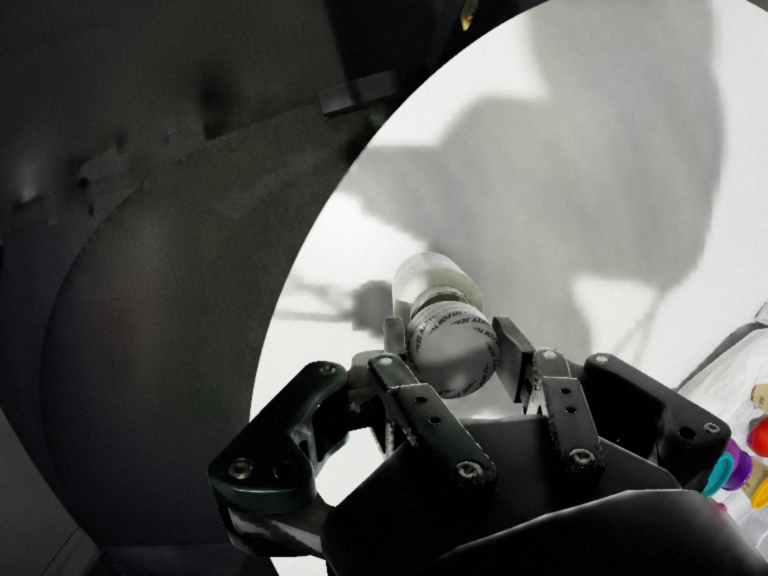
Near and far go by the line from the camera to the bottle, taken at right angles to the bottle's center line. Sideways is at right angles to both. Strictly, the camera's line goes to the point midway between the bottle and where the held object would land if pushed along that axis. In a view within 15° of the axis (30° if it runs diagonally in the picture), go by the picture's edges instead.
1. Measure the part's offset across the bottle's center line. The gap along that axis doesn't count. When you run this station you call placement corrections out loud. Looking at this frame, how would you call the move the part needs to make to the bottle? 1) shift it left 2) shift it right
2
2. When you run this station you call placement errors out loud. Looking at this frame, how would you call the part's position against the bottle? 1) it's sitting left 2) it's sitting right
1
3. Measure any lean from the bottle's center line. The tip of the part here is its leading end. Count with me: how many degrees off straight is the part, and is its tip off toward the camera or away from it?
4.1 degrees, toward the camera.
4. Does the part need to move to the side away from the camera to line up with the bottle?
No
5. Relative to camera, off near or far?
Far
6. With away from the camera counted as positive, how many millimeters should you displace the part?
-3.8 mm
